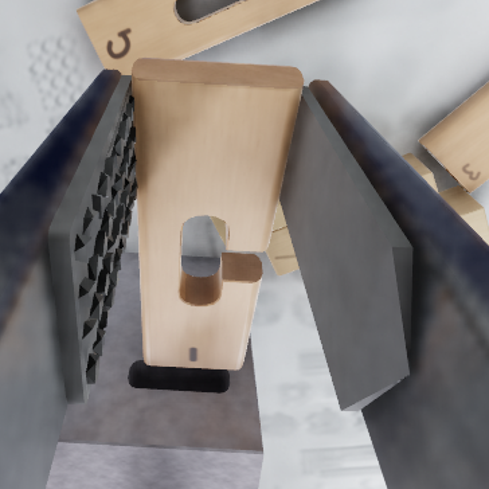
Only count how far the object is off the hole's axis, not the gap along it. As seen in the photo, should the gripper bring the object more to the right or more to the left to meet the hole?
It should bring it more to the left.
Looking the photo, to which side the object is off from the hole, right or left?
Right
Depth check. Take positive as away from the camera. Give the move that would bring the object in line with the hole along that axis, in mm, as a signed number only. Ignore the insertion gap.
+2.1
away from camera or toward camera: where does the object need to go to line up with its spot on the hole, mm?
away from camera, 2.1 mm
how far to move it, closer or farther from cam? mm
farther, 2.1 mm
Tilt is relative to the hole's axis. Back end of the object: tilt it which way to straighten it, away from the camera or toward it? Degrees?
Away from the camera, 15°
